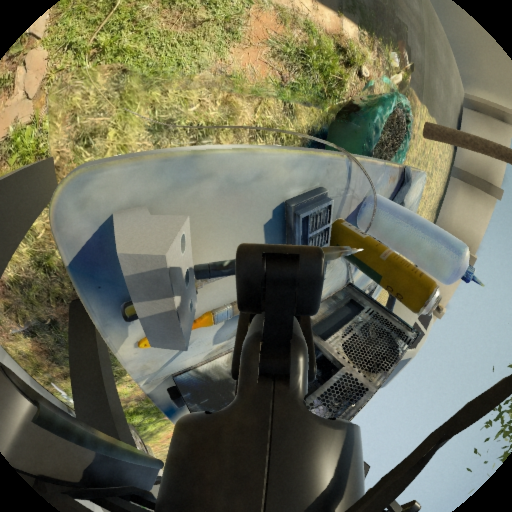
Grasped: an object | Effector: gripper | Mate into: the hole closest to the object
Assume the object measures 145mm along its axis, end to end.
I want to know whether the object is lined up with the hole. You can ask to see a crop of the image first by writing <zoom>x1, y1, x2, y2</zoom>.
<zoom>150, 220, 250, 320</zoom>
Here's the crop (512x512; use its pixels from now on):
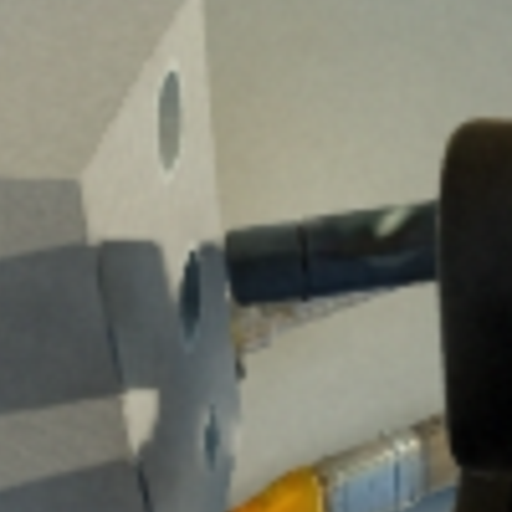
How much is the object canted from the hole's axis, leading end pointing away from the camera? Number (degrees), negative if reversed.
-5
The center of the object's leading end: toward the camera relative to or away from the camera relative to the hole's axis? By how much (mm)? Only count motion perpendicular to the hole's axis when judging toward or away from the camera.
Hard to tell from this view: probably between 3 mm toward and 11 mm away. A closer look or another angle would help.
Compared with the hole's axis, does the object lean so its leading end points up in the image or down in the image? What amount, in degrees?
Down, 10°
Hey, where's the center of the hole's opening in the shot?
[190, 296]
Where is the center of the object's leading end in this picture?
[227, 269]
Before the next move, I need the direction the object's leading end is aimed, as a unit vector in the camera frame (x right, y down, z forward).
[-0.98, 0.13, -0.17]
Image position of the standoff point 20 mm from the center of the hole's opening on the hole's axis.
[327, 303]
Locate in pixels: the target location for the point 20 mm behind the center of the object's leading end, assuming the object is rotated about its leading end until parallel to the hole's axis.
[363, 275]
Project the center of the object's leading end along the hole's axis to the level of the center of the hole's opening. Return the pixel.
[195, 267]
